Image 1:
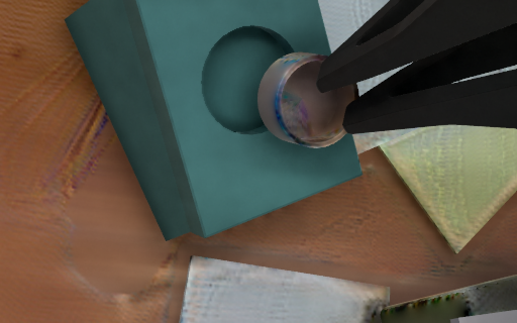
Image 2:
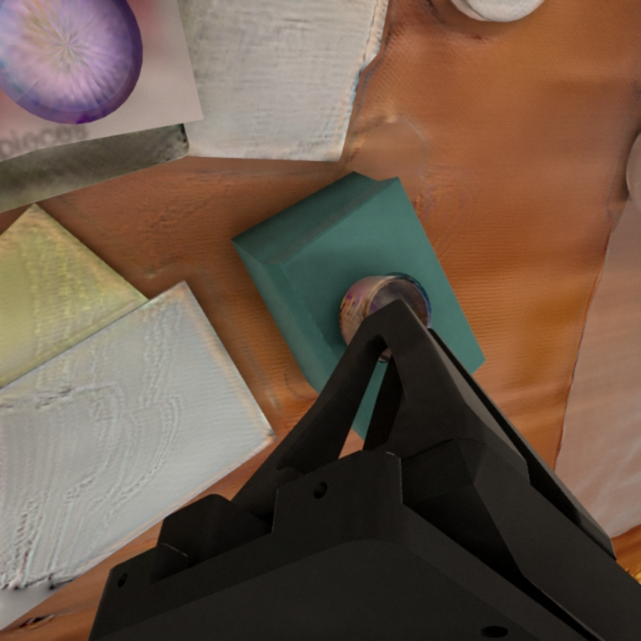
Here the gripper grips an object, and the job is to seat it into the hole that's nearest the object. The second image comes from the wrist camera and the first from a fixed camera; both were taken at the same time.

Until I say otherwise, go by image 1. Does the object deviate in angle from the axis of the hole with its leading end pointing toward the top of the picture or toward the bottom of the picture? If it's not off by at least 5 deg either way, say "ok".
ok

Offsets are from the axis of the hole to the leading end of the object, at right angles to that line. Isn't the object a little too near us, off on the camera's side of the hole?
No

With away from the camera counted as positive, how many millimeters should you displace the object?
-13.4 mm

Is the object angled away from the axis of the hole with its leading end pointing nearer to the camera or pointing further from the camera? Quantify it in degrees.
0 deg
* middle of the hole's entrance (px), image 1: [251, 80]
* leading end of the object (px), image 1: [298, 97]
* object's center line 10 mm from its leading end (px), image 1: [314, 100]
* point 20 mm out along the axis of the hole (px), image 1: [281, 85]
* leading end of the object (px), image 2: [373, 317]
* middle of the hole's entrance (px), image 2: [396, 319]
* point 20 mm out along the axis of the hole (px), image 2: [436, 322]
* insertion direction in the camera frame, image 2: [-0.52, -0.05, 0.85]
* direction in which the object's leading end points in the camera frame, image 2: [-0.53, -0.05, 0.85]
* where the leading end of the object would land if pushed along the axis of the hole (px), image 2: [363, 316]
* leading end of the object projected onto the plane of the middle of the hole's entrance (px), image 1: [290, 96]
